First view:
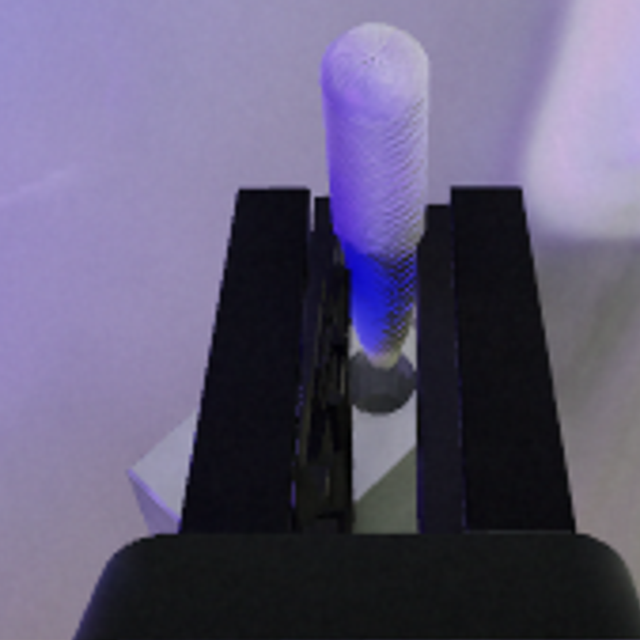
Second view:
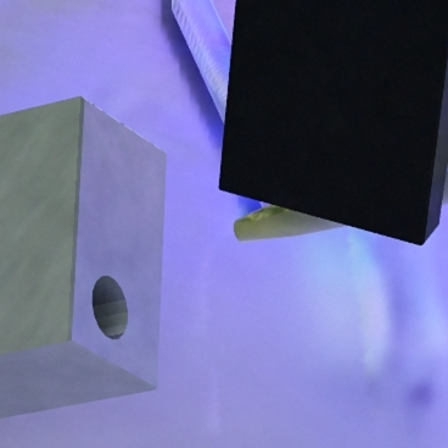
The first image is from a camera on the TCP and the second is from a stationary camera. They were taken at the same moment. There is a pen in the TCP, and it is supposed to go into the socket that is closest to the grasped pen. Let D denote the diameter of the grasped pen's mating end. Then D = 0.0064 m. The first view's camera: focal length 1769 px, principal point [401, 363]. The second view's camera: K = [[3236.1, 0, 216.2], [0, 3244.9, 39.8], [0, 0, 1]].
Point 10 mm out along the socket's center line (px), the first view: [379, 346]
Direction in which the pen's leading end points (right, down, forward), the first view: [0.00, 0.34, 0.94]

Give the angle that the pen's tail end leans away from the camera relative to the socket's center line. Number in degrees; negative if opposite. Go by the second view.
0
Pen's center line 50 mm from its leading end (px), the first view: [378, 140]
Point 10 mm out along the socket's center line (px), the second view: [170, 295]
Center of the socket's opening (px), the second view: [110, 307]
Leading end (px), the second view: [236, 231]
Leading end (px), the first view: [383, 356]
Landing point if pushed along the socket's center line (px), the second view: [90, 262]
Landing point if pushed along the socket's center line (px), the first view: [381, 436]
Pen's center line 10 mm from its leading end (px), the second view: [298, 214]
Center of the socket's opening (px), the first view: [378, 379]

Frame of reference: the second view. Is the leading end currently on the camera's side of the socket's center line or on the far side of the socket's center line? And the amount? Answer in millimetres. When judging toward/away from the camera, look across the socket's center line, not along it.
Camera's side, 2.7 mm

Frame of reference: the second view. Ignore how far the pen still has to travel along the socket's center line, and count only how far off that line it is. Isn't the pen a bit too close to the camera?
Yes

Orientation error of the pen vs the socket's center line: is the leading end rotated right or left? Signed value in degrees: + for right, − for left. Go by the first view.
1

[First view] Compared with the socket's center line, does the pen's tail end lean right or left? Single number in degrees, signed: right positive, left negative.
-1

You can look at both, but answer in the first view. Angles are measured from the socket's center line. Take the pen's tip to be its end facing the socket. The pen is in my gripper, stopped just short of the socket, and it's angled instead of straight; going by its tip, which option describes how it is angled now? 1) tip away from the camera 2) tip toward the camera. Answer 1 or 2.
1

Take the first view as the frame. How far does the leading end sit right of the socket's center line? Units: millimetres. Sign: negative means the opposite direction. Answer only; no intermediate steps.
0.5

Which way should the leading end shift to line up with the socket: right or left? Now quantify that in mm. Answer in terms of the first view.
Left, 0.5 mm
